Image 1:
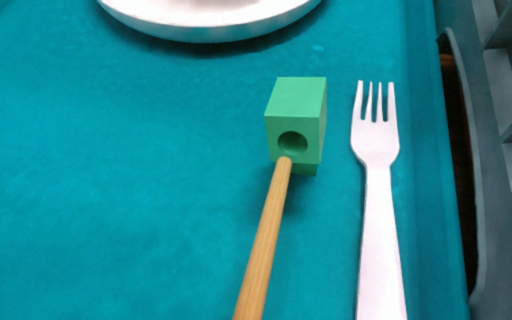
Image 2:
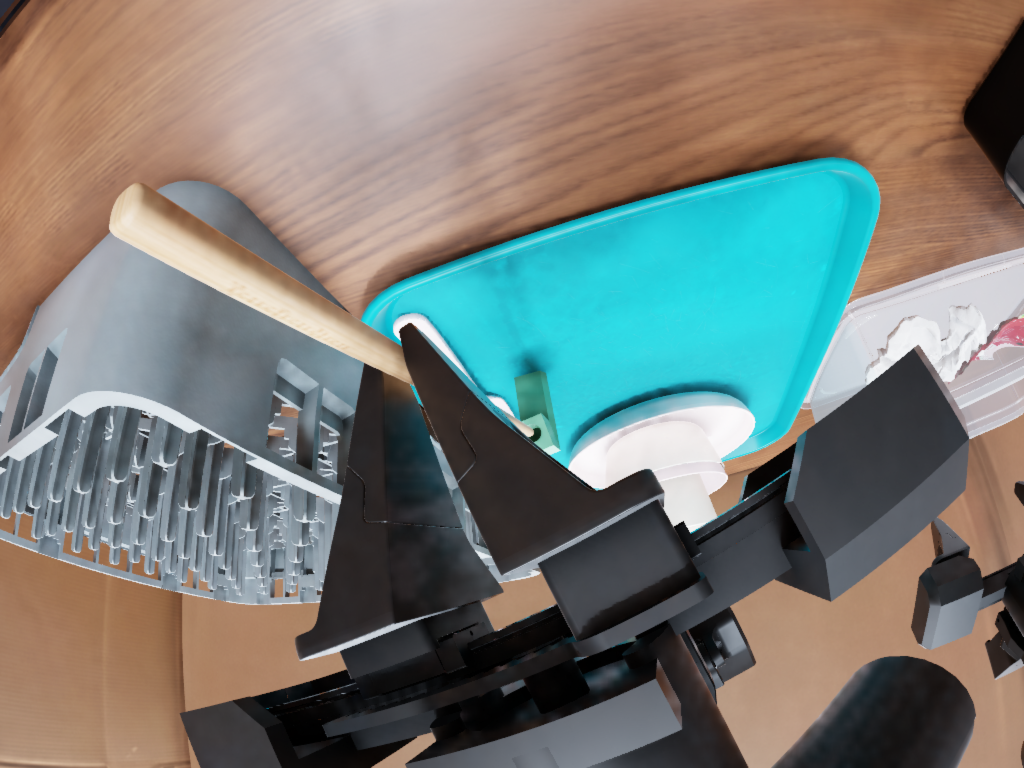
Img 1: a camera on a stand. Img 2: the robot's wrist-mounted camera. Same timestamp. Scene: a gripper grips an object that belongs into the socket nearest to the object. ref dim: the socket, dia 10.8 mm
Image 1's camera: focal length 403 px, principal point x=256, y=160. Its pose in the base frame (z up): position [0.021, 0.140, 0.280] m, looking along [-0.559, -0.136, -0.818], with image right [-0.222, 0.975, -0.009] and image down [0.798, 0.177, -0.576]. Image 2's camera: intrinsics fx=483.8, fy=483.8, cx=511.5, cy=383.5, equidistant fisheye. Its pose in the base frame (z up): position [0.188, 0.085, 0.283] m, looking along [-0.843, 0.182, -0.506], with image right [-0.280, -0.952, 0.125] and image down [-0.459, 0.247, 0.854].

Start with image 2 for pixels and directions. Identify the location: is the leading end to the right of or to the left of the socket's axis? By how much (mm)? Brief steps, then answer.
Leading end at x=529, y=432, socket at x=532, y=433
Gap along the axis ≈ 11.9 mm
Pushed straight in, it lands at x=534, y=435
Its miss has a component of 2.0 px right
Scale that way ≈ 1.68 px/mm
Offset = 2.0 / 1.68 = 1.2 mm
So: 1.2 mm right

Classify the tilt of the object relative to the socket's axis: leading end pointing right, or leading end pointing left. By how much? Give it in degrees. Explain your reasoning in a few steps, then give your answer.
Leading end at x=529, y=432
50 mm back along its center line: x=506, y=420
If it were straight, that would be at x=507, y=416
The difference has a component of 0.7 px left
At about 2.1 px/mm, that's 0.7 / 2.1 = 0.3 mm
Its rear end leans asin(0.3 / 50) = 0° that way
So: 0°

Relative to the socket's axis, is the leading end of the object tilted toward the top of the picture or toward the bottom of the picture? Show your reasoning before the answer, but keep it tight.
Leading end at x=529, y=432
50 mm back along its center line: x=506, y=420
If it were straight, that would be at x=507, y=416
The difference has a component of 3.9 px toward the bottom of the picture
At about 2.13 px/mm, that's 3.9 / 2.13 = 1.8 mm
Its rear end leans asin(1.8 / 50) = 2° that way, so its leading end points toward the top of the picture
So: up

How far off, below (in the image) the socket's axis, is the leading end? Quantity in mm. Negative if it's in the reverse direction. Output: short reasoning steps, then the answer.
Leading end at x=529, y=432, socket at x=532, y=433
Gap along the axis ≈ 11.9 mm
Pushed straight in, it lands at x=534, y=435
Its miss has a component of 2.5 px toward the bottom of the picture
Scale that way ≈ 1.69 px/mm
Offset = 2.5 / 1.69 = 1.5 mm
So: 1.5
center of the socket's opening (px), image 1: x=292, y=143
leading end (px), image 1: x=284, y=161
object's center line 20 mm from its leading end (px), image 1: x=274, y=203
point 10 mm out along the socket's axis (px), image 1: x=287, y=161
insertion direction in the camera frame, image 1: [0.22, -0.64, 0.74]
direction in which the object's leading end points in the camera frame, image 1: [0.20, -0.62, 0.76]
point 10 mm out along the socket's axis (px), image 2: x=528, y=430
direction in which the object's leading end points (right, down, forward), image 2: [0.25, 0.21, 0.95]
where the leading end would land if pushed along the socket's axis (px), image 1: x=290, y=139
